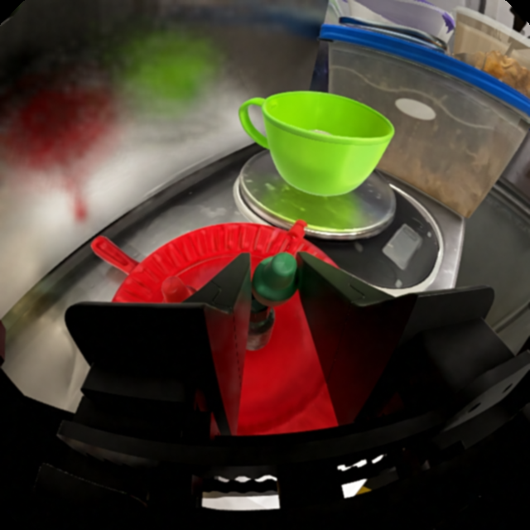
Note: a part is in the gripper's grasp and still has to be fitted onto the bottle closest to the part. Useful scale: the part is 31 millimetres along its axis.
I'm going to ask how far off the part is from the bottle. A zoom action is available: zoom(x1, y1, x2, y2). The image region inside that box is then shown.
zoom(190, 200, 340, 350)
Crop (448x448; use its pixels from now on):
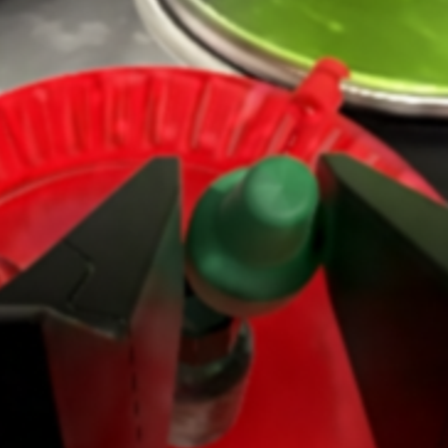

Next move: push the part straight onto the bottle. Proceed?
Not yet. Tilt the part's top 2° left and 17° away from the camera, pivoting on its bottom. Shift the part 8.3 mm left and 1.3 mm toward the camera. Then push it straight on.
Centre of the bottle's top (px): [194, 296]
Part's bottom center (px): [248, 254]
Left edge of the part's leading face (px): [181, 252]
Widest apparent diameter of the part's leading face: 131 px
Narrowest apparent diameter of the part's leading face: 126 px
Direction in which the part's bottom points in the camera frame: [-0.05, 0.34, 0.94]
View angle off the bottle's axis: 29°
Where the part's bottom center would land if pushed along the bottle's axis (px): [244, 290]
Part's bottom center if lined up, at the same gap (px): [193, 260]
